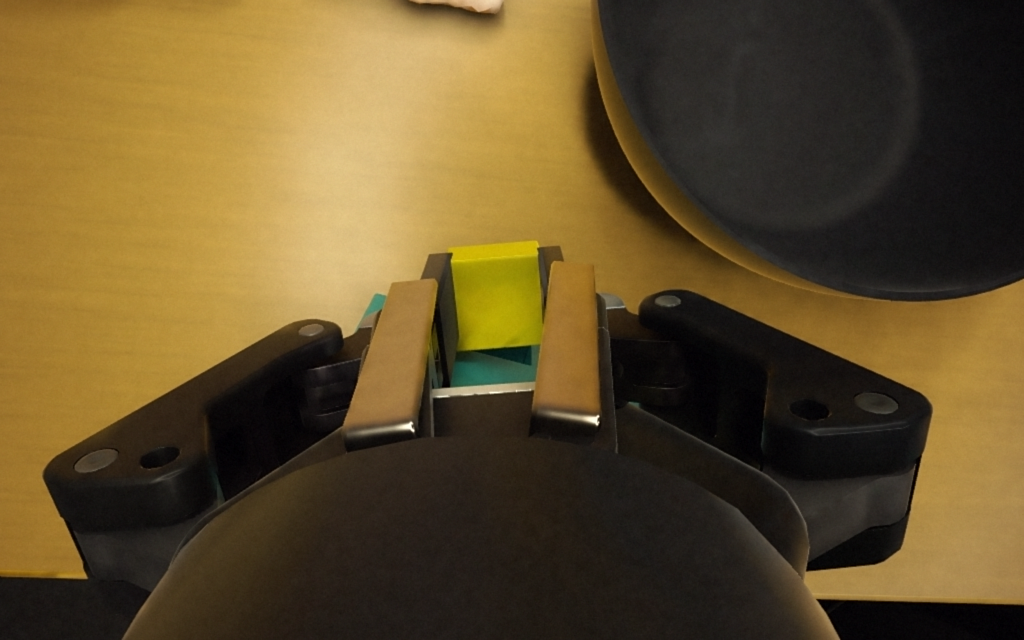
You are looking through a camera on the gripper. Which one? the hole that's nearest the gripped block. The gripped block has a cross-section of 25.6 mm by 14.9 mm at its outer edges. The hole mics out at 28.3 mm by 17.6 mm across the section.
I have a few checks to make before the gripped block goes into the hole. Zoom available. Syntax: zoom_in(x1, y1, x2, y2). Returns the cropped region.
zoom_in(350, 190, 580, 420)
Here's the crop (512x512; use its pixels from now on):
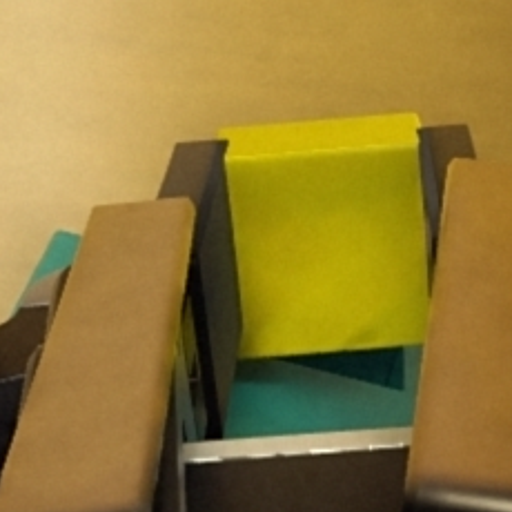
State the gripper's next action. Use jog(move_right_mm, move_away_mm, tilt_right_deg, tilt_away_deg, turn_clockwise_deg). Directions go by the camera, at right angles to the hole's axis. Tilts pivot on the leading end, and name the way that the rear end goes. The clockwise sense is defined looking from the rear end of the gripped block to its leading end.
jog(-3.6, 11.0, 20, -2, 2)
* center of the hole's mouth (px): (305, 335)
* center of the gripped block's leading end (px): (335, 330)
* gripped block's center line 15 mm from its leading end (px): (324, 219)
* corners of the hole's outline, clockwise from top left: (212, 283), (403, 333), (404, 392), (197, 338)
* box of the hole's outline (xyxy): [197, 283, 404, 392]
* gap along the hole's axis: 7.4 mm
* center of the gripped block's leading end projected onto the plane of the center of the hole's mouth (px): (320, 379)
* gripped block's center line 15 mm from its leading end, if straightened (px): (366, 226)
